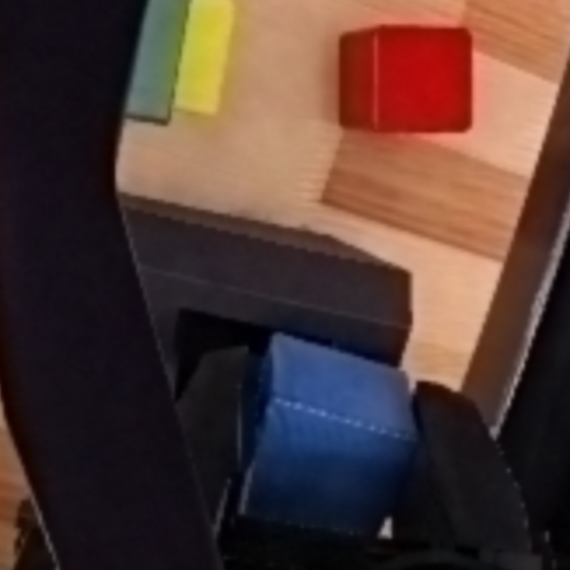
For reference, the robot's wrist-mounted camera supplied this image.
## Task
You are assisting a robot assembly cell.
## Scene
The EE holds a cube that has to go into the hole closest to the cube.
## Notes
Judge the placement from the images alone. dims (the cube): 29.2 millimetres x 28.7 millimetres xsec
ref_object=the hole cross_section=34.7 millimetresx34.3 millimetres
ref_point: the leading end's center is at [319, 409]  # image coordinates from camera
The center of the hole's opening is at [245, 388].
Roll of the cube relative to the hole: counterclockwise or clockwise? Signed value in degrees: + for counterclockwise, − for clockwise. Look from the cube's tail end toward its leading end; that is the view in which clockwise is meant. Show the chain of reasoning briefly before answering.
Across its leading end, its midline runs from [252, 388] to [384, 428]
Matched to the hole, that would run from [250, 396] to [387, 420]
So it's rolled about 8° clockwise
So: -8
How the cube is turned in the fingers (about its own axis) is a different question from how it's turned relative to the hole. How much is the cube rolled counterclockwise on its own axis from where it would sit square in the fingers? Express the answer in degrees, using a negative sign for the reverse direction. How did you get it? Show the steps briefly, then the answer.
Across its leading end, its midline runs from [252, 388] to [384, 428]
Square in the fingers, that would run from [250, 397] to [387, 419]
So it's rolled about 9° clockwise
So: -9
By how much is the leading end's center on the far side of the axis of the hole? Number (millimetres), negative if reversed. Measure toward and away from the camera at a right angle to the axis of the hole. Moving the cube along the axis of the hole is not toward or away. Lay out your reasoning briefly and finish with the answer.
Leading end at [319, 409], hole at [245, 388]
Gap along the axis ≈ 10.3 mm
Pushed straight in, it lands at [323, 381]
Its miss has a component of 22.1 px towards the camera
Scale that way ≈ 3.72 px/mm
Offset = 22.1 / 3.72 = 5.9 mm
So: -5.9
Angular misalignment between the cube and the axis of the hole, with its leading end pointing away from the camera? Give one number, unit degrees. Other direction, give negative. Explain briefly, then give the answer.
Leading end at [319, 409]
30 mm back along its center line: [322, 482]
If it were straight, that would be at [305, 501]
The difference has a component of 20.1 px towards the camera
At about 4.11 px/mm, that's 20.1 / 4.11 = 4.9 mm
Its tail end leans asin(4.9 / 30) = 9° that way, so its leading end points away from the camera
So: 9
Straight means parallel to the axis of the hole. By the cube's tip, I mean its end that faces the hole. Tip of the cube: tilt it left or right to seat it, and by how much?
Right by 4°
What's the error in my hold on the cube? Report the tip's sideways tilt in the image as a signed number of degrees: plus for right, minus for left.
-4°
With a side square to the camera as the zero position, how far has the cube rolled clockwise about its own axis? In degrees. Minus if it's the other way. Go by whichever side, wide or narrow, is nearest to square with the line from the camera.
22
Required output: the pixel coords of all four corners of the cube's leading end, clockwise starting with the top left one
[274, 328], [409, 370], [360, 483], [231, 445]
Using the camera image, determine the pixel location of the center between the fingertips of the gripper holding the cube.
[328, 414]
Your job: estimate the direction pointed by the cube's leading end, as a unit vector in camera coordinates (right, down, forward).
[-0.01, -0.16, 0.99]
